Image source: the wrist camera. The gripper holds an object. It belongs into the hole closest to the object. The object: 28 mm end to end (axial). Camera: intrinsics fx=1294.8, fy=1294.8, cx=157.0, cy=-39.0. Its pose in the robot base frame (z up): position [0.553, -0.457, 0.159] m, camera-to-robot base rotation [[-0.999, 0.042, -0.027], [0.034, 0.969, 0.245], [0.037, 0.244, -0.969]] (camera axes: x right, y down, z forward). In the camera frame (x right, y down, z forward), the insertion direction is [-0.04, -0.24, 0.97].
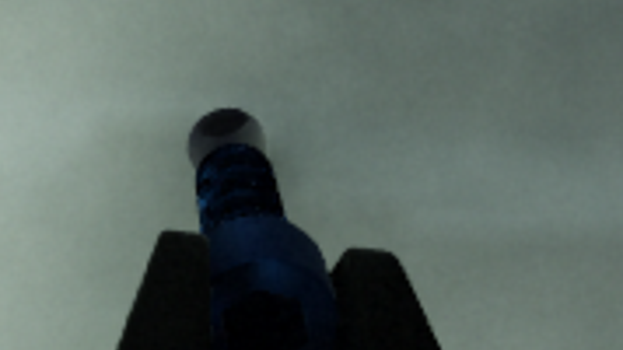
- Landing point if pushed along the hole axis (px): [220, 118]

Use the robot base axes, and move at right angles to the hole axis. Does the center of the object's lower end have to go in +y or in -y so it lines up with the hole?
+y

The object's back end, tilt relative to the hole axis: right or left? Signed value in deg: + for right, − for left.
-1
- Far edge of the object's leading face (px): [242, 212]

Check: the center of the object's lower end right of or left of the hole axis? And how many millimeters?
Left, 0.1 mm
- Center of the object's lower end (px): [234, 177]
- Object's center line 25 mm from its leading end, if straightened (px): [262, 298]
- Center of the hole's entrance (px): [227, 145]

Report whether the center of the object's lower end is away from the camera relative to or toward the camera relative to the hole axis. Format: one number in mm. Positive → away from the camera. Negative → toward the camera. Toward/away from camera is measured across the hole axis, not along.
-3.4

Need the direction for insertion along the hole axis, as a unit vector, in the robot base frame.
[0.00, 0.00, -1.00]
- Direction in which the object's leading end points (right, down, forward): [-0.03, -0.28, 0.96]

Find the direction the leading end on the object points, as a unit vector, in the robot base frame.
[-0.01, -0.03, -1.00]
